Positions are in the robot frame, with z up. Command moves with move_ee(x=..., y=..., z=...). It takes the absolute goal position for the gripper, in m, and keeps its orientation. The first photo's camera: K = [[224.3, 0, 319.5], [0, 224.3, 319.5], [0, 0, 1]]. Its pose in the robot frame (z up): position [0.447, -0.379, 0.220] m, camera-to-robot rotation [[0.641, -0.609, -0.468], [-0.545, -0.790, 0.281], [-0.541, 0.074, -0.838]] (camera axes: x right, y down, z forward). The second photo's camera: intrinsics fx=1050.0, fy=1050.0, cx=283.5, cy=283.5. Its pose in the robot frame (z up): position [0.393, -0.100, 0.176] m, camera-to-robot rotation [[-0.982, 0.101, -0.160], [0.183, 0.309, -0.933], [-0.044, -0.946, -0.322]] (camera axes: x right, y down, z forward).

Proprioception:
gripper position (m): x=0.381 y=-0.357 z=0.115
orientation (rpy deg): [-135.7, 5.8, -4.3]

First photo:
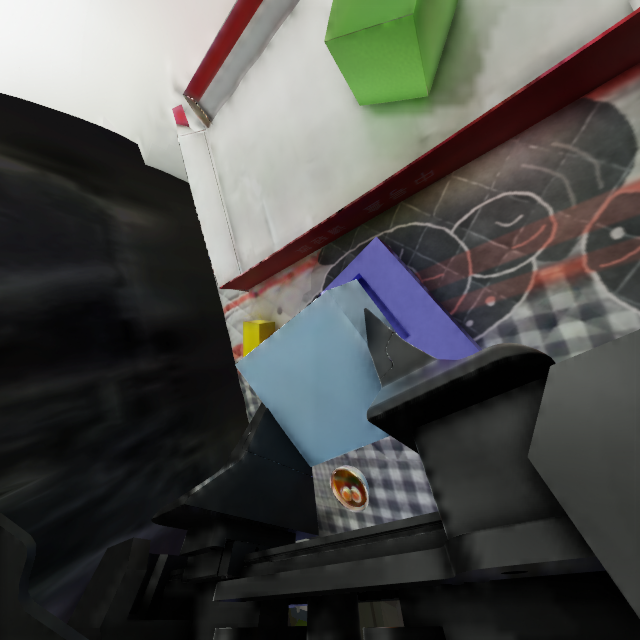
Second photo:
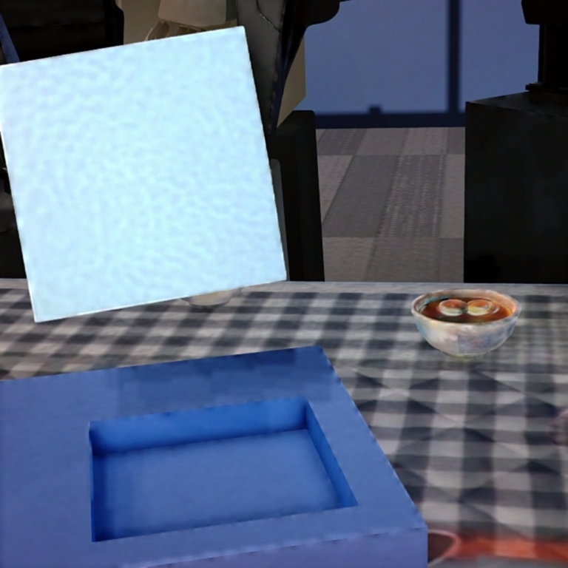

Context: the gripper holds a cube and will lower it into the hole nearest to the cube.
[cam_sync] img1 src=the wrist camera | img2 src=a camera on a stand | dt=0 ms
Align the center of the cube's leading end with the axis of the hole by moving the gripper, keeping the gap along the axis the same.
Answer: move_ee(x=0.374, y=-0.343, z=0.115)
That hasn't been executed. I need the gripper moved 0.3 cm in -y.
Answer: move_ee(x=0.381, y=-0.360, z=0.115)
